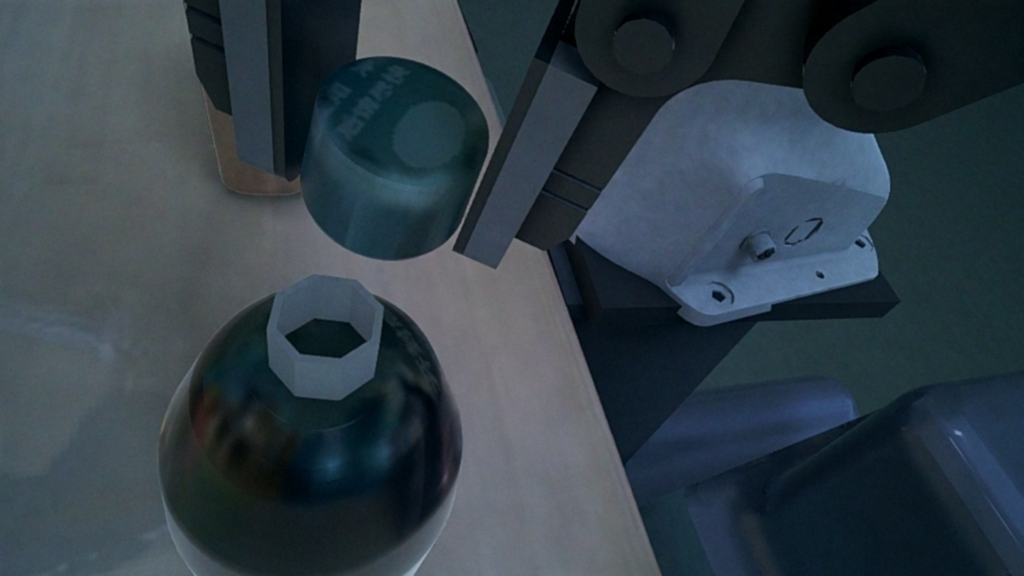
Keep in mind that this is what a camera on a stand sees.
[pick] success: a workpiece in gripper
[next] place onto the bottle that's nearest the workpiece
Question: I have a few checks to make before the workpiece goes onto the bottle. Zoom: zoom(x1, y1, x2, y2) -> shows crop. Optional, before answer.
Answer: zoom(220, 40, 610, 430)
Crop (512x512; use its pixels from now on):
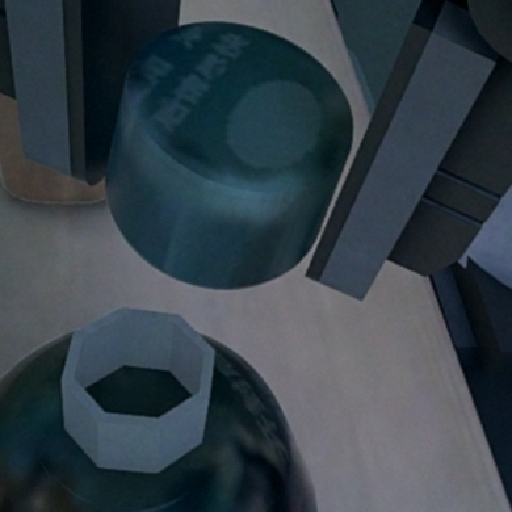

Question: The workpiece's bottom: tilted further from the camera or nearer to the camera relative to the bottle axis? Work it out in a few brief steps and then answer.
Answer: Bottom at (216, 204)
10 mm back along its center line: (234, 139)
If it were straight, that would be at (226, 133)
The difference has a component of 4.0 px nearer to the camera
At about 6.43 px/mm, that's 4.0 / 6.43 = 0.6 mm
Its back end leans asin(0.6 / 10) = 3° that way, so its bottom points further from the camera
Final answer: Further

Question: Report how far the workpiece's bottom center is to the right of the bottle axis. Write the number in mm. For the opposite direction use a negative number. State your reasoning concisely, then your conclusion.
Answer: Bottom at (216, 204), bottle at (141, 364)
Gap along the axis ≈ 28.1 mm
Pushed straight on, it lands at (196, 354)
Its miss has a component of 54.2 px to the right
Scale that way ≈ 7.74 px/mm
Offset = 54.2 / 7.74 = 7.0 mm
Final answer: 7.0

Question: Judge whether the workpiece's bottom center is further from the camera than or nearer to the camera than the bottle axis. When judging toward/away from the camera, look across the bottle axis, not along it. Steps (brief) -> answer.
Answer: Bottom at (216, 204), bottle at (141, 364)
Gap along the axis ≈ 28.1 mm
Pushed straight on, it lands at (196, 354)
Its miss has a component of 14.3 px further from the camera
Scale that way ≈ 6.12 px/mm
Offset = 14.3 / 6.12 = 2.3 mm
Final answer: Further

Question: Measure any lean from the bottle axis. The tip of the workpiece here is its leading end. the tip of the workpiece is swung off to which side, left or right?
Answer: left

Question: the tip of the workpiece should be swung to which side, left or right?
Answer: right
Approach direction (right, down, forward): [-0.25, 0.61, 0.75]
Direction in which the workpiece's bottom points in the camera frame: [-0.33, 0.55, 0.77]
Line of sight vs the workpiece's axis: 43°
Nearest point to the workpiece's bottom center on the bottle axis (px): (148, 211)
